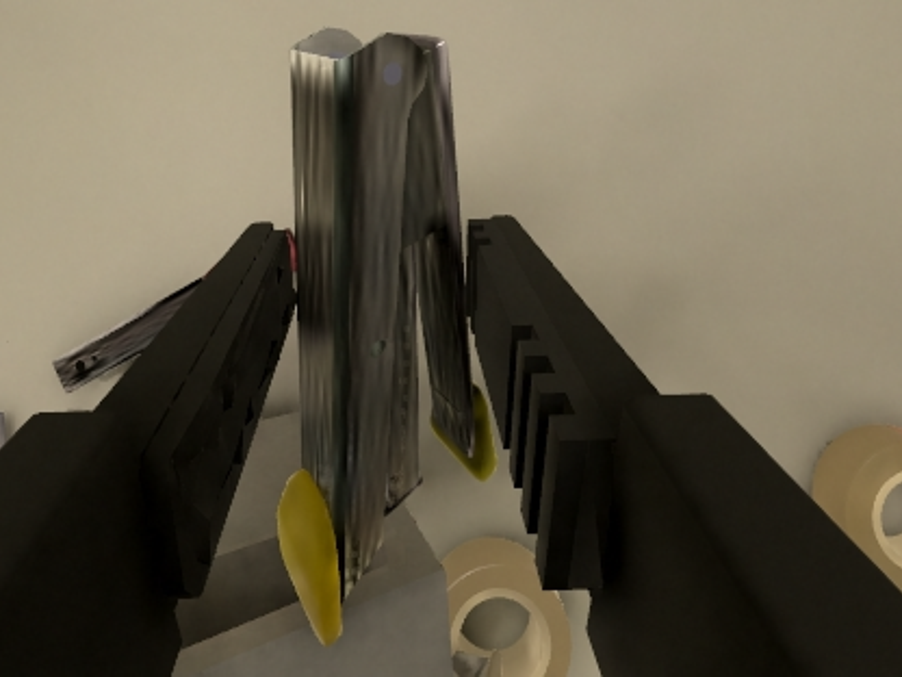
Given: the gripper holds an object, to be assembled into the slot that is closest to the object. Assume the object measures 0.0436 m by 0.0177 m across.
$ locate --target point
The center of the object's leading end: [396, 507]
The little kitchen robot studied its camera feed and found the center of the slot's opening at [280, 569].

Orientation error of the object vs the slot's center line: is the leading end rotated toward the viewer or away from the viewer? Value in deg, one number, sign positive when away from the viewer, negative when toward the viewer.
27
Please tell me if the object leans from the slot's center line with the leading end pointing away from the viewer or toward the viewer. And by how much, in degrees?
away, 27°
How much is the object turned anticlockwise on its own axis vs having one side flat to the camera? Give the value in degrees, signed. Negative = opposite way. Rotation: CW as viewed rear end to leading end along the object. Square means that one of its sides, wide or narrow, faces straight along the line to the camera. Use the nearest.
35
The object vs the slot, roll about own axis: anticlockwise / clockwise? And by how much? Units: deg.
anticlockwise, 15°
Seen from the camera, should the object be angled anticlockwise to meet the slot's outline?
No
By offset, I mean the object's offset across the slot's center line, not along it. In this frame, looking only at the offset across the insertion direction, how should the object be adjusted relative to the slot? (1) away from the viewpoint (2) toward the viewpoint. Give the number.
1
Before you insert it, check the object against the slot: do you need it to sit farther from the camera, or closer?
Farther
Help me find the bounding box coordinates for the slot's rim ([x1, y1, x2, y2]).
[153, 505, 394, 661]
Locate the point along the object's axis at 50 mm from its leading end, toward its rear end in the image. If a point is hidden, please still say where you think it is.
[386, 309]
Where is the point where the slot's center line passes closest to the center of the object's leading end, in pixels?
[277, 491]
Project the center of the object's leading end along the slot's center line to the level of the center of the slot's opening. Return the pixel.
[400, 591]
